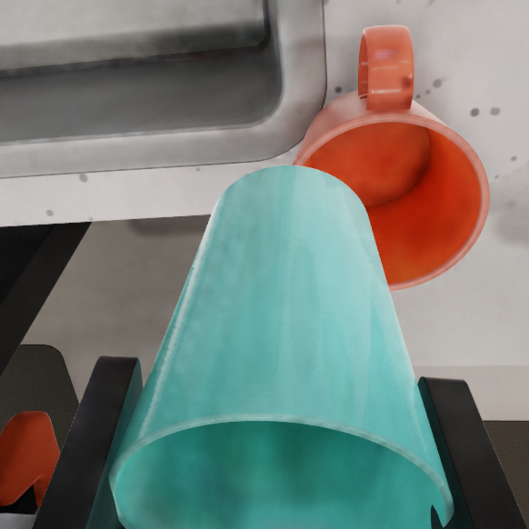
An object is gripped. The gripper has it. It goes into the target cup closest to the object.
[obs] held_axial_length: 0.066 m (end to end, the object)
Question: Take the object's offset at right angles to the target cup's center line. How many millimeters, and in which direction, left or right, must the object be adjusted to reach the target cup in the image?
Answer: 24.1 mm, right
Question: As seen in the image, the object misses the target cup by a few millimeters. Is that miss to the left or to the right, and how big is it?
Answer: To the left, 24.1 mm
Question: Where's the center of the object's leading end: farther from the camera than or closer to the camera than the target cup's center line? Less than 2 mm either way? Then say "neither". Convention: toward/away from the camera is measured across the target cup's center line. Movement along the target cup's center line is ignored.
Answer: closer
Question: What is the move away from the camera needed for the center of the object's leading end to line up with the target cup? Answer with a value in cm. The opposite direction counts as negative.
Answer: +1.50
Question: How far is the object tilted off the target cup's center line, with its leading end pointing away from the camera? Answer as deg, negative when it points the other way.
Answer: -6
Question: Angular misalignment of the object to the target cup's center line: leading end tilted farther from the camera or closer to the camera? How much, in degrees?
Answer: closer, 6 degrees
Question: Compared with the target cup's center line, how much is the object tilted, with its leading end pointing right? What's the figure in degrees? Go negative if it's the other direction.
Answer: +1
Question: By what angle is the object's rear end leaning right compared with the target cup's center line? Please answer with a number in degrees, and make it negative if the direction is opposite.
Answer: -1
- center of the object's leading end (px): (289,229)
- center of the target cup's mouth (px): (382,211)
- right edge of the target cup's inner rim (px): (482,201)
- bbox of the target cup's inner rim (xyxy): [287, 122, 481, 287]
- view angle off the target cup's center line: 31 degrees
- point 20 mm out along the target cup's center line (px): (392,251)
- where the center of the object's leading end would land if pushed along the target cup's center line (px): (291,174)
